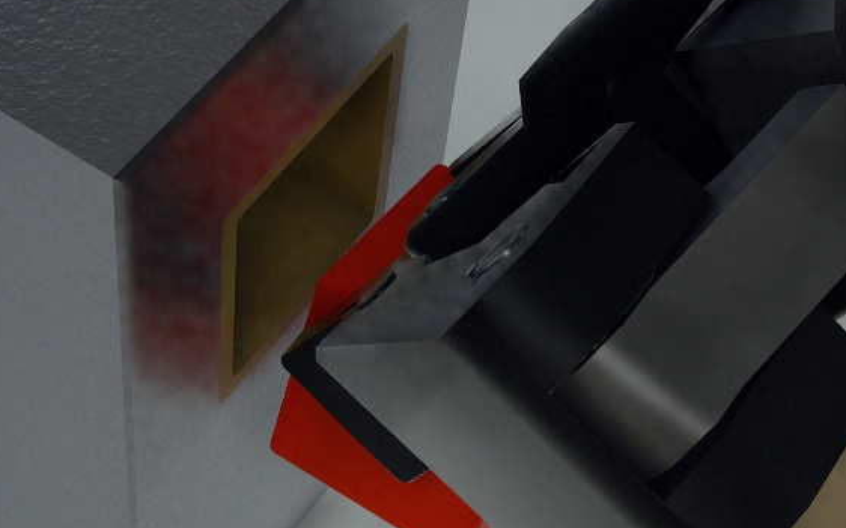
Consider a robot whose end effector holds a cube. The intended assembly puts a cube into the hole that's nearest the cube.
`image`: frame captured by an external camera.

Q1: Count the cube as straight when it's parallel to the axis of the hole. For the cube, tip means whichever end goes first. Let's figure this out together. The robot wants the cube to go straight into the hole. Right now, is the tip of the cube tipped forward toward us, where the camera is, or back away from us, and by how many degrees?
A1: Forward toward us, 2 degrees.
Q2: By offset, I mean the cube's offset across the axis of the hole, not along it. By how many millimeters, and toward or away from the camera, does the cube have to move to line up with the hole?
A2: 15 mm toward the camera.
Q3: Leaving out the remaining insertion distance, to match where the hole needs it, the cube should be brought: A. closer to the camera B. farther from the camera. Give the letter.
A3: A
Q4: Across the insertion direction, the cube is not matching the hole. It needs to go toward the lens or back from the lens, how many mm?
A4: Toward the lens, 15 mm.
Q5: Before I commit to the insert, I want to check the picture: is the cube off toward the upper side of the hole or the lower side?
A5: It's off toward the lower side in the picture.
